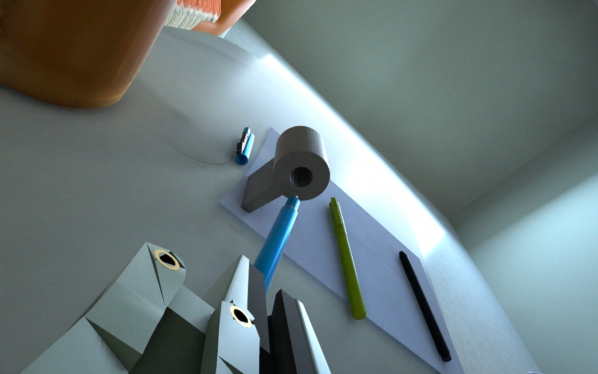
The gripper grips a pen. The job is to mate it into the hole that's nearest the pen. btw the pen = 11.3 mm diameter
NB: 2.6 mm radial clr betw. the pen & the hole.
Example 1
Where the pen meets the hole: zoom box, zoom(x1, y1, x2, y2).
zoom(230, 140, 340, 250)
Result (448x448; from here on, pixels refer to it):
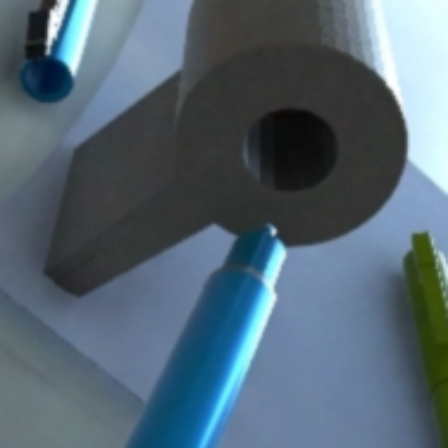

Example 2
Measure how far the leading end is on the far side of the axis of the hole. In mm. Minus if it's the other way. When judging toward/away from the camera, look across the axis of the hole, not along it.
+9

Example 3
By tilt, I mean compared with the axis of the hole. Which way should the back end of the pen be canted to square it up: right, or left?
It should be canted right.

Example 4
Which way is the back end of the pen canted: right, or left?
It's canted left.

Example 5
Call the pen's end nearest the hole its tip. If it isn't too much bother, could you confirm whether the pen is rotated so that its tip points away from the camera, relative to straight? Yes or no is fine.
Yes

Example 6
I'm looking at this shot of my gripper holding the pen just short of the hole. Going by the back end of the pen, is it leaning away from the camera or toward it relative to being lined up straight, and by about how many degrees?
Toward the camera, 6°

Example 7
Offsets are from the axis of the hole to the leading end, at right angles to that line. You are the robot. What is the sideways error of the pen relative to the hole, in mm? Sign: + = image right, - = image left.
-4 mm

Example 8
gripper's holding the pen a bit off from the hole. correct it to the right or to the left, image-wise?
to the right
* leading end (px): (269, 229)
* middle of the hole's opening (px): (290, 150)
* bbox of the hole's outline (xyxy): [243, 108, 337, 191]
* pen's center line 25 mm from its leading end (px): (237, 302)
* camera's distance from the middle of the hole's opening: 22.4 cm
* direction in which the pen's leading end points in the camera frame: [0.19, -0.42, 0.89]
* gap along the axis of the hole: 11 mm
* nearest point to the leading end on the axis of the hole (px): (291, 183)
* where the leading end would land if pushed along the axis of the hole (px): (269, 195)
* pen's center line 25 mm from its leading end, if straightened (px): (270, 317)
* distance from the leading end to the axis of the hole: 10 mm
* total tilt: 13°
